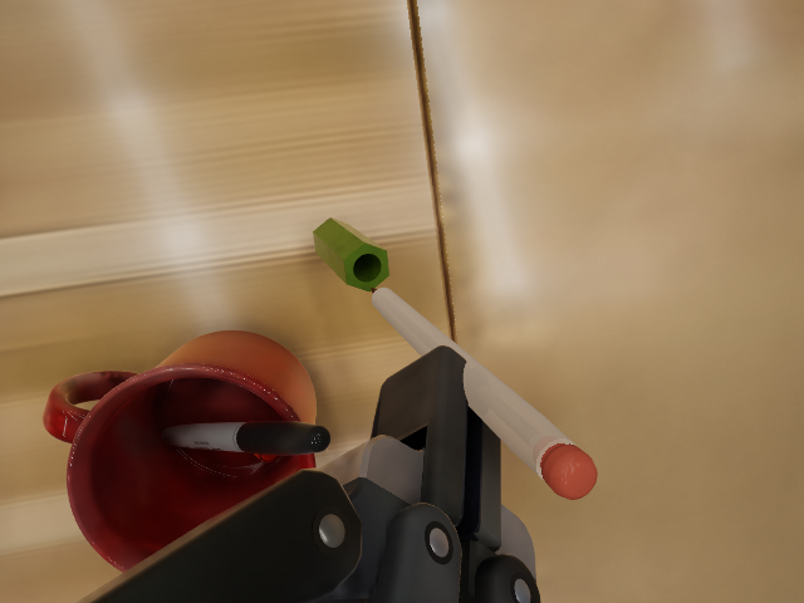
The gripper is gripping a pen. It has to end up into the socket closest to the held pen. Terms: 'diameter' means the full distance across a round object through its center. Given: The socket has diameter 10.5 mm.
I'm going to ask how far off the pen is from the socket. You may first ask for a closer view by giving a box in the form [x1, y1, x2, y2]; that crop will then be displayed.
[310, 210, 440, 340]
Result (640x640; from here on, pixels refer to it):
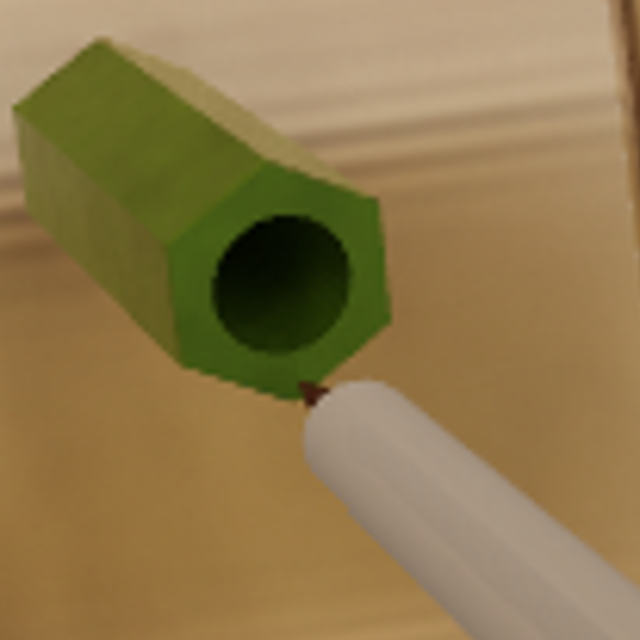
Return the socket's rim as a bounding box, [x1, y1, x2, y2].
[213, 215, 350, 354]
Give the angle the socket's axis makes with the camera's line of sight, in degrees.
25 degrees
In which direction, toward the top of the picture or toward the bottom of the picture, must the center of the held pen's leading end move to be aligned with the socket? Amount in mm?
up, 6.9 mm
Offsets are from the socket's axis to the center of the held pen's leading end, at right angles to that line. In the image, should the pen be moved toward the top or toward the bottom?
Top
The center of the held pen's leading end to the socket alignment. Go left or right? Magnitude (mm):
left, 0.5 mm
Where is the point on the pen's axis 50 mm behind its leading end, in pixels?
(523, 586)
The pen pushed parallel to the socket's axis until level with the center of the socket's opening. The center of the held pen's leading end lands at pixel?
(291, 374)
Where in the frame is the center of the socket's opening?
(282, 285)
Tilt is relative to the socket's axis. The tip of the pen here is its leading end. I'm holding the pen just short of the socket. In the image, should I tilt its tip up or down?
Up
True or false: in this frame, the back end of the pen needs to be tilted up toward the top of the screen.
False
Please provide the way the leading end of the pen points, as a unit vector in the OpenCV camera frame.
[-0.29, -0.25, 0.92]
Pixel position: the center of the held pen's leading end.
(303, 385)
